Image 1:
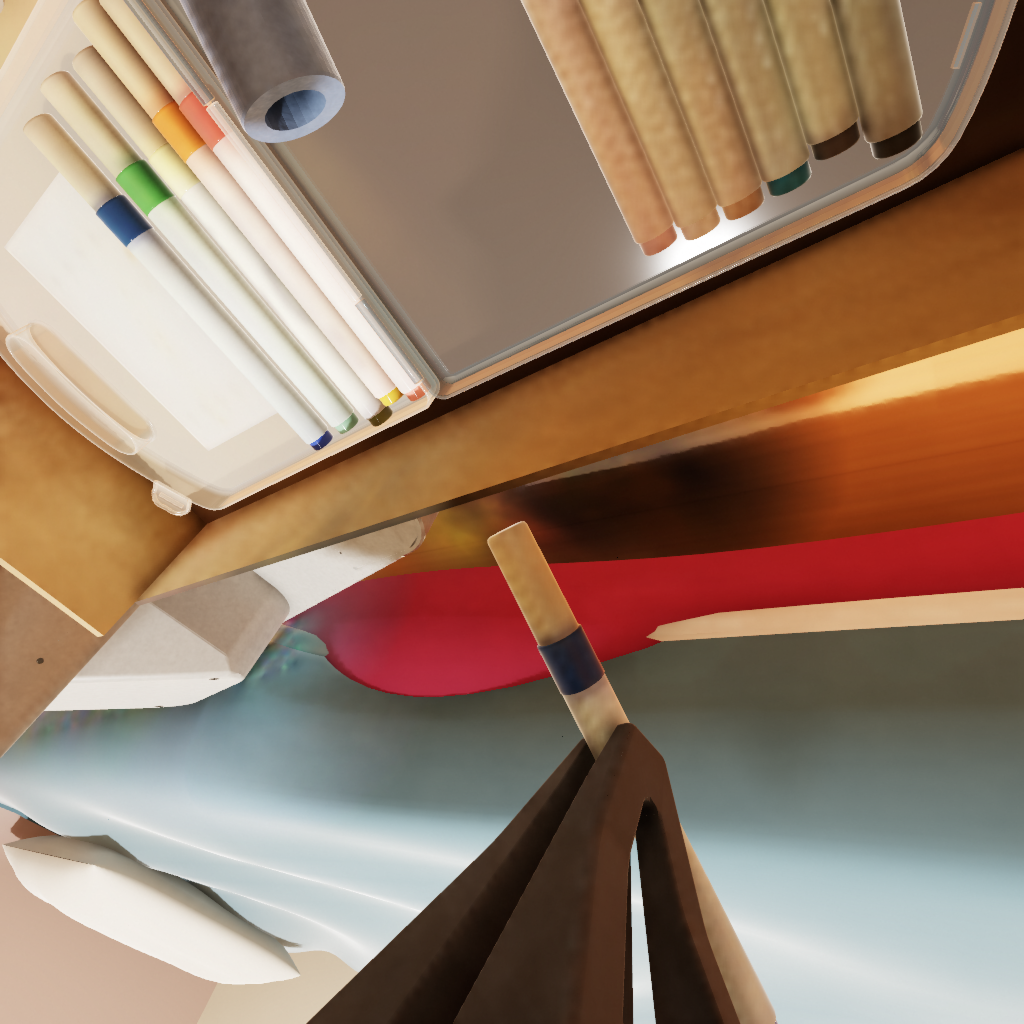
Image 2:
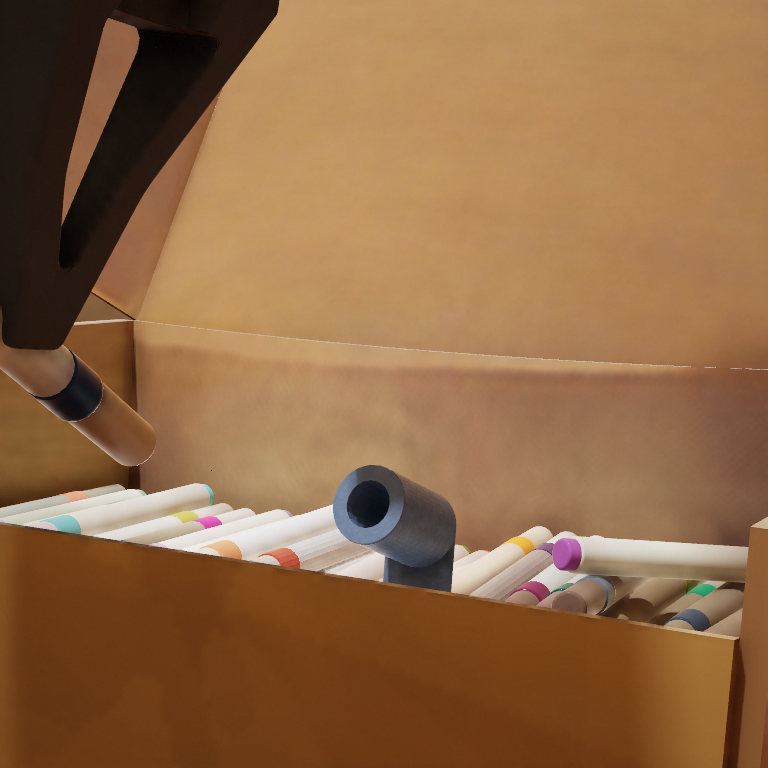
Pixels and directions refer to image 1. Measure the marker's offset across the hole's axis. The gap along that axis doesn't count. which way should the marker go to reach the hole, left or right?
left
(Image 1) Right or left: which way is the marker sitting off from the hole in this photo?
right
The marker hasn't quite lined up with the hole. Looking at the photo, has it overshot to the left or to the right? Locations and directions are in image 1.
It has overshot to the right.
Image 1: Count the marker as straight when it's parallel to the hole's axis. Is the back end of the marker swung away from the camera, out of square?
No
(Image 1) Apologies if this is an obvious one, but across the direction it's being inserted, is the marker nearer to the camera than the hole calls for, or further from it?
further
